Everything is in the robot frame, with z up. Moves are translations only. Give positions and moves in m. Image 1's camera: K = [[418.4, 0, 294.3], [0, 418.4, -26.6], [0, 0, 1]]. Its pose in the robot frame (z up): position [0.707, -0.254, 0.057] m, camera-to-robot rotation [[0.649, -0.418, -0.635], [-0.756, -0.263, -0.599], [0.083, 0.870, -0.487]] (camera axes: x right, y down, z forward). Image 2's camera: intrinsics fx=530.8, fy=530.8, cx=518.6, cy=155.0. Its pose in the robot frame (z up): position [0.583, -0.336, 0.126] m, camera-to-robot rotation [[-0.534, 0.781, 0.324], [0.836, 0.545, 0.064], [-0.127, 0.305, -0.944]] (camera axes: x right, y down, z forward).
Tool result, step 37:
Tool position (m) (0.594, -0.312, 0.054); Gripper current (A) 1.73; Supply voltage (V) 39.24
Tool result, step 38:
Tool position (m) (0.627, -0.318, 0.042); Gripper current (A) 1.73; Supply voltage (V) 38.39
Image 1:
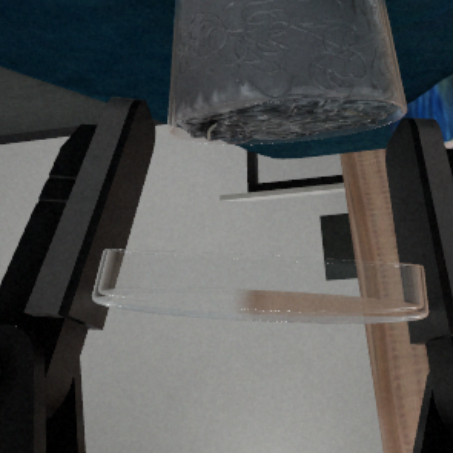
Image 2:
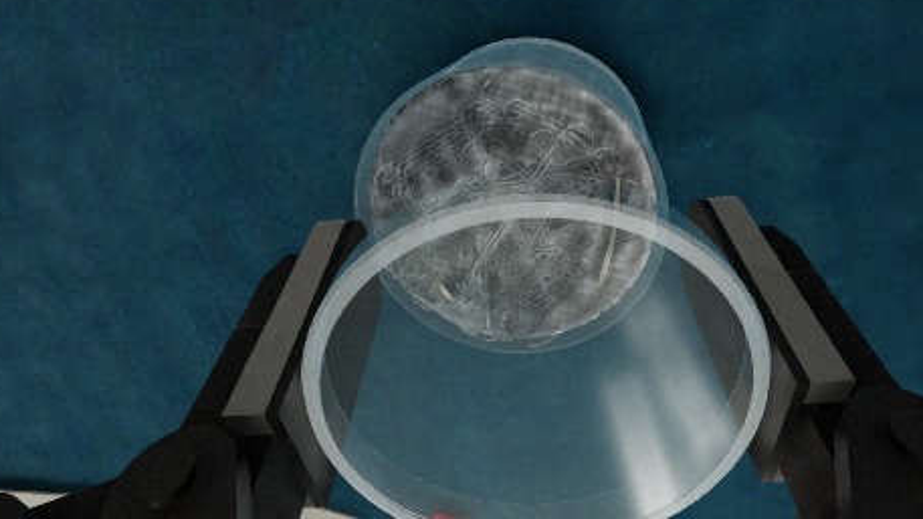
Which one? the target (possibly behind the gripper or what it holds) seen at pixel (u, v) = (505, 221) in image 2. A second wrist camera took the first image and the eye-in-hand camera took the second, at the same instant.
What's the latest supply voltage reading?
38.39 V
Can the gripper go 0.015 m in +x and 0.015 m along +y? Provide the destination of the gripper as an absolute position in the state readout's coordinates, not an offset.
(0.642, -0.303, 0.042)
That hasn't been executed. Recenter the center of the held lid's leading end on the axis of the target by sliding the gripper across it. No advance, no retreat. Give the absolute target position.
(0.623, -0.330, 0.042)
